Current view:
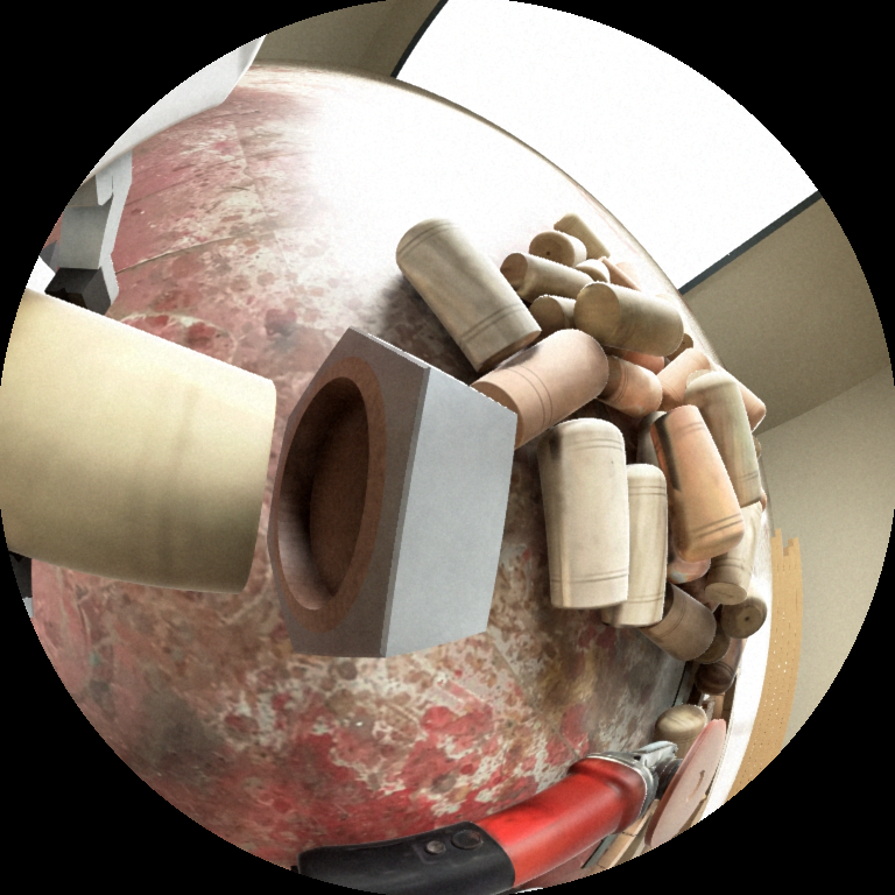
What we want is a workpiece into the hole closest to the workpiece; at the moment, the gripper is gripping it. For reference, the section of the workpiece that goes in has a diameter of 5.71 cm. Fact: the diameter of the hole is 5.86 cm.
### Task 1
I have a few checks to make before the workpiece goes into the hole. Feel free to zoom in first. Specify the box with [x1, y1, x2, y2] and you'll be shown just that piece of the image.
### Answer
[10, 210, 520, 720]
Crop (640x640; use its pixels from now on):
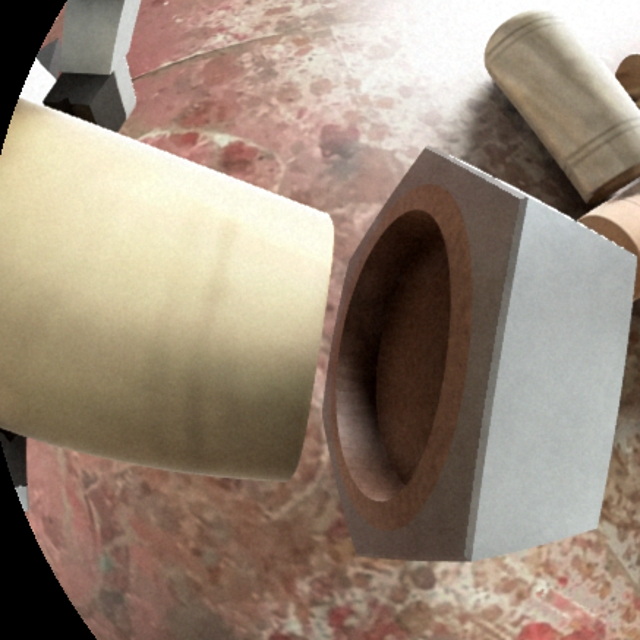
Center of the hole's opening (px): (375, 350)
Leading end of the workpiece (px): (296, 345)
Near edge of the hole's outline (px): (447, 360)
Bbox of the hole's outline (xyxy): [336, 210, 450, 501]
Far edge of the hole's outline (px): (339, 345)
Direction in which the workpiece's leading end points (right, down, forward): [0.70, 0.23, 0.67]
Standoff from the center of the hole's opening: 14 mm
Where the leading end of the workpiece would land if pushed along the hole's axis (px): (357, 357)

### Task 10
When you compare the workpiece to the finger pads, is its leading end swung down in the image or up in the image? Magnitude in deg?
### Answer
0 degrees

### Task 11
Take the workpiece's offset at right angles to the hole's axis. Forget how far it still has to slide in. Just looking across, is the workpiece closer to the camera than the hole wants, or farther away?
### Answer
farther away

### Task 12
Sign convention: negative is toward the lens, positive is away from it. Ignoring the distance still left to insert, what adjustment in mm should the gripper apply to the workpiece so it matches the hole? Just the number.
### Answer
-11

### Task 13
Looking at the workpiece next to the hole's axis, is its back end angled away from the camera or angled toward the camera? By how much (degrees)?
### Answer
0 degrees
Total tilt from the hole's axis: 1 degree
